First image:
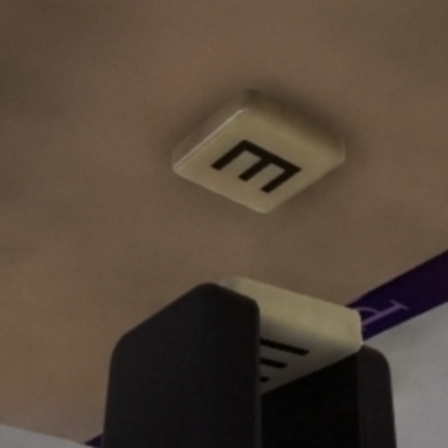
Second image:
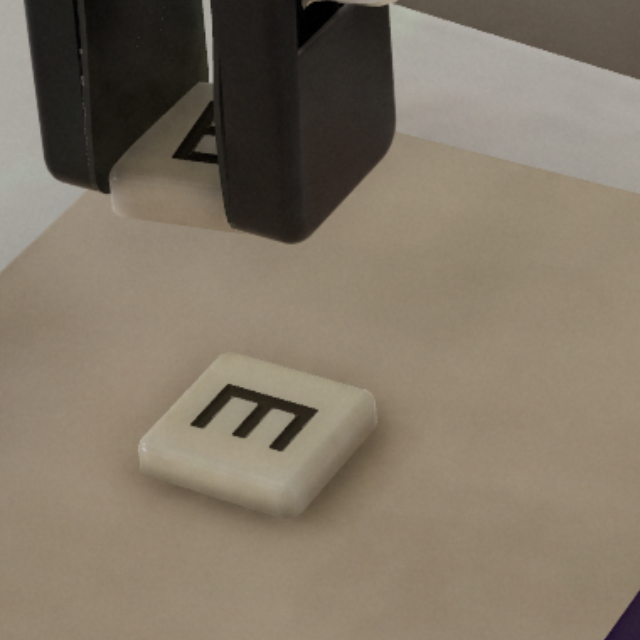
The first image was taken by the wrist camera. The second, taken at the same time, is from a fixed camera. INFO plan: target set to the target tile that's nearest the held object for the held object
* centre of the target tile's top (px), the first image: (258, 167)
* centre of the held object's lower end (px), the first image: (259, 324)
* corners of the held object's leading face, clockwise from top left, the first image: (158, 336), (229, 271), (365, 311), (284, 367)
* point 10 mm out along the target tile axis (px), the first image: (259, 223)
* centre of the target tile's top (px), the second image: (256, 416)
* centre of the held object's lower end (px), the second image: (232, 177)
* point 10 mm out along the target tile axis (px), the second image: (250, 339)
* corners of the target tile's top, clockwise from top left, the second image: (223, 344), (381, 389), (292, 493), (130, 443)
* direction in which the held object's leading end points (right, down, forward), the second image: [0.10, 0.78, 0.62]
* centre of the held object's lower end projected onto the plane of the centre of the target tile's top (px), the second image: (249, 397)
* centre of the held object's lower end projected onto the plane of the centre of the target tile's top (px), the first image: (256, 152)
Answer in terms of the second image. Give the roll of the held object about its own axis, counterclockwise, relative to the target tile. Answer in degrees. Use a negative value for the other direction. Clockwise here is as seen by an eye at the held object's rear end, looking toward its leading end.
9.5
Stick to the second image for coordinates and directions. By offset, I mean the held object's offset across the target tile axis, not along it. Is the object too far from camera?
Yes
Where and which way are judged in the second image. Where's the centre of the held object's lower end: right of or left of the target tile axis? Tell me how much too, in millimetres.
left, 0.6 mm
